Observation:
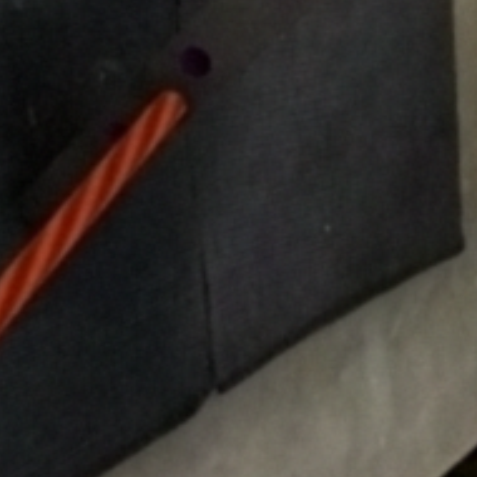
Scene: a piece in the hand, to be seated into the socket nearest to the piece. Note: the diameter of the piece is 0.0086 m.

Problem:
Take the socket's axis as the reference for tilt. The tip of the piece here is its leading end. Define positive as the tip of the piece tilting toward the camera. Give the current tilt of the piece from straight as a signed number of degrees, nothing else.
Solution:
-3

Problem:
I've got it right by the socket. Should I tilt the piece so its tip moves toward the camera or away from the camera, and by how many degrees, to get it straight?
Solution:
Tip toward the camera, 3°

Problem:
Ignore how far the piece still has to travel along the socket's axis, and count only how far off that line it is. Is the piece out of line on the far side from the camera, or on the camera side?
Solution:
On the far side from the camera, 3.3 mm.

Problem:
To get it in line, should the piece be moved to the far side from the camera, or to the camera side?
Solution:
To the camera side, 3.3 mm.
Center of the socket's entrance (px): [194, 61]
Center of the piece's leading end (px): [172, 103]
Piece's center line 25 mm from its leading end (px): [132, 149]
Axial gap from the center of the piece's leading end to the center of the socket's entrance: 15.5 mm
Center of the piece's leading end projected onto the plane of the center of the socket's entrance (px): [197, 76]
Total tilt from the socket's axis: 3 degrees
